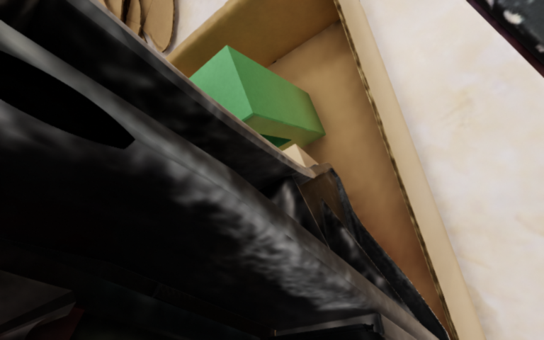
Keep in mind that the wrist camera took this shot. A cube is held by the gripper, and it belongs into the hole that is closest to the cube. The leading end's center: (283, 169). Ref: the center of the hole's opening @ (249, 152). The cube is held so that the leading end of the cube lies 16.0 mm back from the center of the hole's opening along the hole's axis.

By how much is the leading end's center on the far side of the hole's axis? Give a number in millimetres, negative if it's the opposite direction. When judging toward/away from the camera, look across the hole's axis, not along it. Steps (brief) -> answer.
Leading end at (283, 169), hole at (249, 152)
Gap along the axis ≈ 16.0 mm
Pushed straight in, it lands at (272, 141)
Its miss has a component of 2.2 px nearer to the camera
Scale that way ≈ 0.53 px/mm
Offset = 2.2 / 0.53 = 4.2 mm
Answer: -4.2

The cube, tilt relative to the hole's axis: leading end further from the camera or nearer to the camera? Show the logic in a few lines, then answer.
If it were straight, the cube would be seen about 80° from end-on
It's seen about 62° from end-on
Its rear end leans 80 - 62 = 18° nearer to the camera, so its leading end points further from the camera
Answer: further

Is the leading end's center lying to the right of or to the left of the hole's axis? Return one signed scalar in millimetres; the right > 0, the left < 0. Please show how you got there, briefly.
Leading end at (283, 169), hole at (249, 152)
Gap along the axis ≈ 16.0 mm
Pushed straight in, it lands at (272, 141)
Its miss has a component of 25.2 px to the right
Scale that way ≈ 1.89 px/mm
Offset = 25.2 / 1.89 = 13.3 mm
Answer: 13.3

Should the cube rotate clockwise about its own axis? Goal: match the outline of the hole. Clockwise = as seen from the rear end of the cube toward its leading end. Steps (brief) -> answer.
Across its leading end, its midline runs from (259, 182) to (308, 154)
Matched to the hole, that would run from (261, 183) to (307, 153)
So it's rolled about 7° clockwise
Answer: no
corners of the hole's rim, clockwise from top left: (202, 165), (255, 133), (292, 139), (245, 165)
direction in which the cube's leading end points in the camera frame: [-0.28, -0.83, 0.49]
